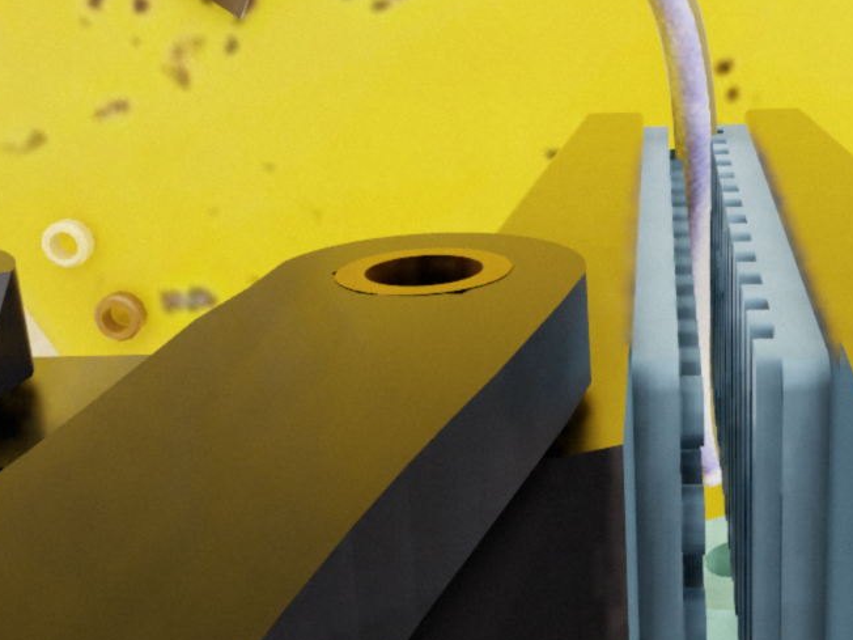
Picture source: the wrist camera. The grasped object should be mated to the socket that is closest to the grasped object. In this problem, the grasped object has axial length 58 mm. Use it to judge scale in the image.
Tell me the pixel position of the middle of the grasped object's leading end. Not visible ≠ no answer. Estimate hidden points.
[710, 477]
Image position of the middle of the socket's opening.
[749, 556]
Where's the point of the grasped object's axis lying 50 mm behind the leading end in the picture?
[683, 37]
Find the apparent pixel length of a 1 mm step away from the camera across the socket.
4.6
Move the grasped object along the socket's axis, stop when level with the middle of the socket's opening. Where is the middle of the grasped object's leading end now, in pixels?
[724, 560]
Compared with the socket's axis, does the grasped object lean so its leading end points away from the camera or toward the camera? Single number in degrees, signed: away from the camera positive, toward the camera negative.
26
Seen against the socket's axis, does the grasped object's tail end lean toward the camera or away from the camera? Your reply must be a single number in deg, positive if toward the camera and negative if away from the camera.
26
